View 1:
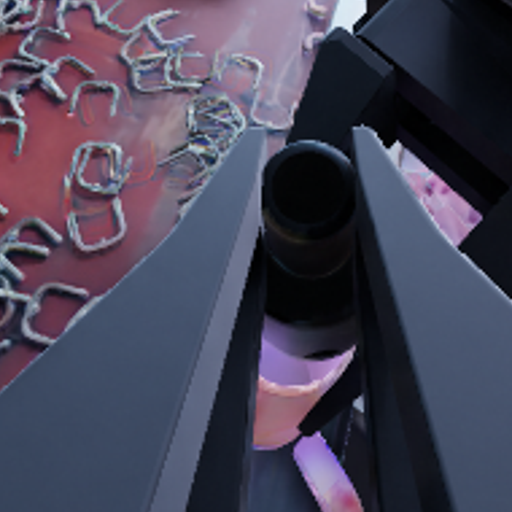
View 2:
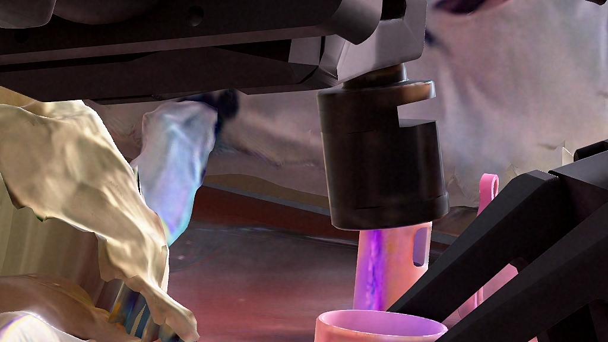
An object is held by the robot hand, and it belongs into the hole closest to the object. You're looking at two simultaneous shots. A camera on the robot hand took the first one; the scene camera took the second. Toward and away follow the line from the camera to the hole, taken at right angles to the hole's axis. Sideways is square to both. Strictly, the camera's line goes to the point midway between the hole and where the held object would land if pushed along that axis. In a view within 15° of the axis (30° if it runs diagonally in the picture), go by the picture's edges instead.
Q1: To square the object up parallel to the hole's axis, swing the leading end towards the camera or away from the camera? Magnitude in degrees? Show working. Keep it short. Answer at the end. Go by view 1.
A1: Leading end at (312, 285)
50 mm back along its center line: (308, 193)
If it were straight, that would be at (365, 159)
The difference has a component of 51.6 px towards the camera
At about 6.04 px/mm, that's 51.6 / 6.04 = 8.5 mm
Its upper end leans asin(8.5 / 50) = 10° that way, so its leading end points away from the camera
Answer: Towards, 10°

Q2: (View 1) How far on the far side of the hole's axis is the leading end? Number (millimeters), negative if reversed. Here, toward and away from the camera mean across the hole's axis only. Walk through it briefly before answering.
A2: View 1: leading end at (312, 285), hole at (291, 316)
View 2: leading end at (391, 220), hole at (382, 323)
Let g be the gap along the axis, d the offset away from view 1's camera, and s the offset to the right in view 1
s ≈ 1.4 mm
In view 1 it looks 6.8 mm out along the axis: 0.34 g + 0.94 d - 0.01 s = 6.8
In view 2 it looks 23.6 mm out along the axis: 0.98 g + 0.11 d - 0.14 s = 23.6
Solving: g = 24.5 mm, d = -1.6 mm
Answer: -1.6

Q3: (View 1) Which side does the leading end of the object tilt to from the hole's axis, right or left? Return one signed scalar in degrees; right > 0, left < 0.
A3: 6
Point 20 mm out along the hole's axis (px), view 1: (305, 283)
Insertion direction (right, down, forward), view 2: [-0.09, 0.99, 0.11]
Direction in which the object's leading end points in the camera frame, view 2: [0.12, 0.99, 0.11]
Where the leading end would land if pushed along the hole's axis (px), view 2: (381, 324)
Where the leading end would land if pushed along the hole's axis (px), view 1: (295, 326)

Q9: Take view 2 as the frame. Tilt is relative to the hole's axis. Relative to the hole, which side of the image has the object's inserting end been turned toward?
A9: Right

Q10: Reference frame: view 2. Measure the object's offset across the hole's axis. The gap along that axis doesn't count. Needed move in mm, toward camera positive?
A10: -2.1 mm

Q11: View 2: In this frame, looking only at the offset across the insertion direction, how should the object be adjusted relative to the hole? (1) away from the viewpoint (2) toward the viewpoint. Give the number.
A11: 1
